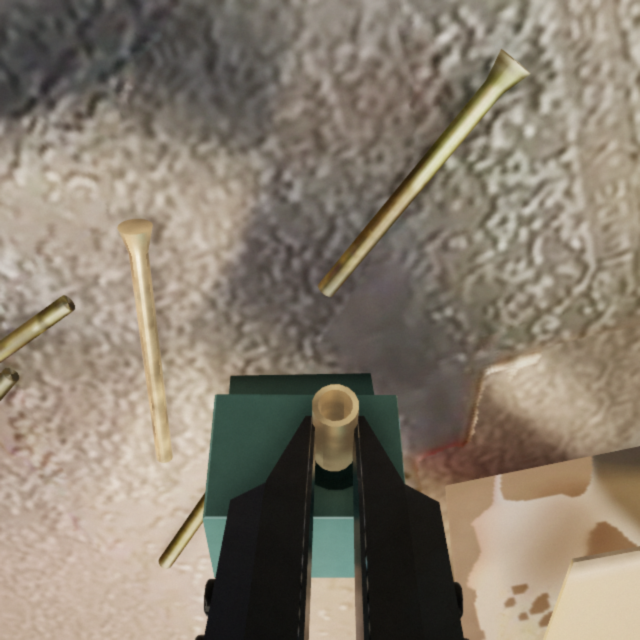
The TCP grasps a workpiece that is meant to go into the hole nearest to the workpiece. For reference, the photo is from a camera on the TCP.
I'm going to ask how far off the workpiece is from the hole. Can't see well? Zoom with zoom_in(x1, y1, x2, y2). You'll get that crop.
zoom_in(260, 360, 470, 570)
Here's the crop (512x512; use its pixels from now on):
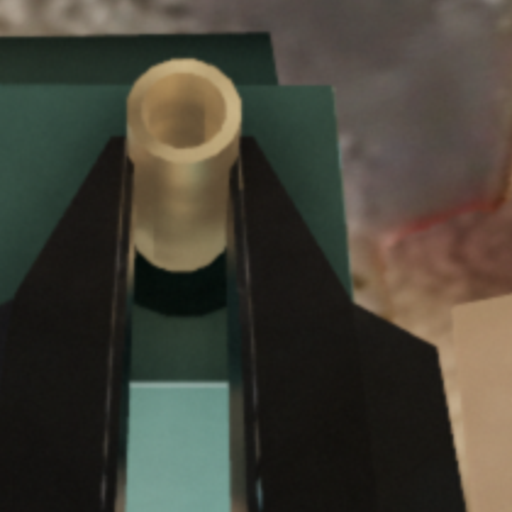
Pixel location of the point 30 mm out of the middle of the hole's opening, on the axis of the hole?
[197, 20]
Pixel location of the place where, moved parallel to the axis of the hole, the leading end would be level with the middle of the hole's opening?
[179, 240]
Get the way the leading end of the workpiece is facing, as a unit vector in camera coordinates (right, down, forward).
[0.00, 0.54, 0.84]
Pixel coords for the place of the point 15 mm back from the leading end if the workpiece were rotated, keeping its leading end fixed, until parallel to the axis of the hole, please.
[187, 118]
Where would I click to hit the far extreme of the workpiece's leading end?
[183, 176]
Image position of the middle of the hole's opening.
[182, 242]
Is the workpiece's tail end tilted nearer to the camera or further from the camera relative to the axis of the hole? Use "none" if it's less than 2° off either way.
Nearer
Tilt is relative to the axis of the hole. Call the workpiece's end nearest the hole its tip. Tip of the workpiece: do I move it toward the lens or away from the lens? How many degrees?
Toward the lens, 8.6°
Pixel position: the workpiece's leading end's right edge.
[231, 227]
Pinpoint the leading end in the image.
[180, 223]
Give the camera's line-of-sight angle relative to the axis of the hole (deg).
31.1
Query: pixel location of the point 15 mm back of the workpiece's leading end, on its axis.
[182, 144]
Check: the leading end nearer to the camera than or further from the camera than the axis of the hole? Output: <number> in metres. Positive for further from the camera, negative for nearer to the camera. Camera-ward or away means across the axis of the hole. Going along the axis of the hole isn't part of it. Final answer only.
0.000
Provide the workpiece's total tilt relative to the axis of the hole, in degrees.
8.6
